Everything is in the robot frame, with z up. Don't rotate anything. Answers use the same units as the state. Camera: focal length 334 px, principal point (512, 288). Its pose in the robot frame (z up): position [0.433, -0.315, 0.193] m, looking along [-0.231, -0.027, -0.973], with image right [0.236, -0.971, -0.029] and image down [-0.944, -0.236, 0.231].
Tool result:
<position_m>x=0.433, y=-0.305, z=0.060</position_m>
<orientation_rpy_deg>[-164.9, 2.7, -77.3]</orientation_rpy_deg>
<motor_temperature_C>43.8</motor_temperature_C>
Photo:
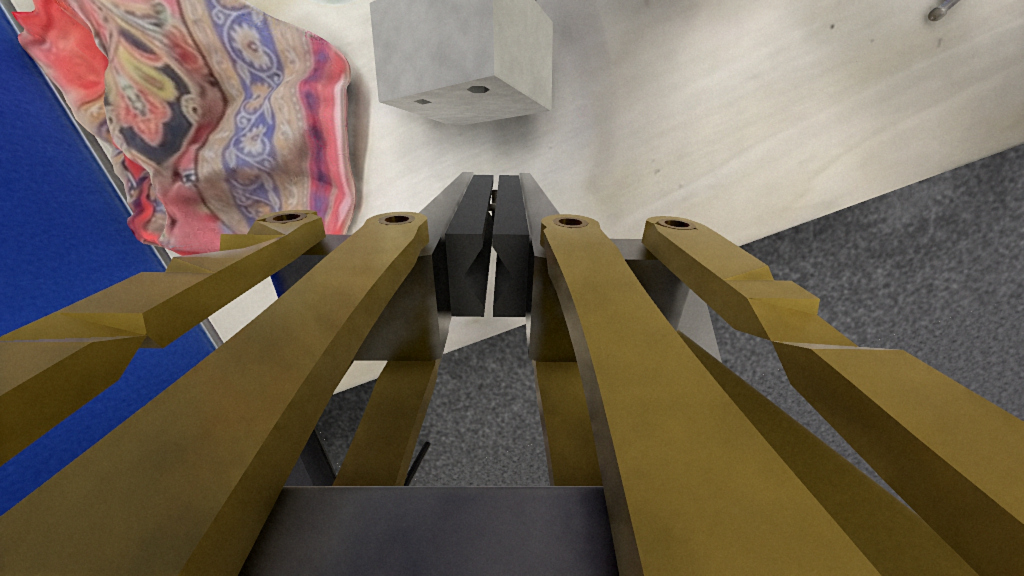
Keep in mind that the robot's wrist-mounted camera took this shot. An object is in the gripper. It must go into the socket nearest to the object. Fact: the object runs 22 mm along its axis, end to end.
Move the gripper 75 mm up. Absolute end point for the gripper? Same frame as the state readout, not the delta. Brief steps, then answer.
Now at x=0.433, y=-0.305, z=0.060
Move by x=0.000, y=0.000, z=0.075
x: 0.433 + 0.000 = 0.433
y: -0.305 + 0.000 = -0.305
z: 0.060 + 0.075 = 0.135
Answer: x=0.433, y=-0.305, z=0.135
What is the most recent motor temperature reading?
43.8 C
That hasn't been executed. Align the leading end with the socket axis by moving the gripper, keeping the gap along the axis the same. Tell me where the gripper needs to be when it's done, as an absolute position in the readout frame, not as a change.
x=0.432, y=-0.300, z=0.062
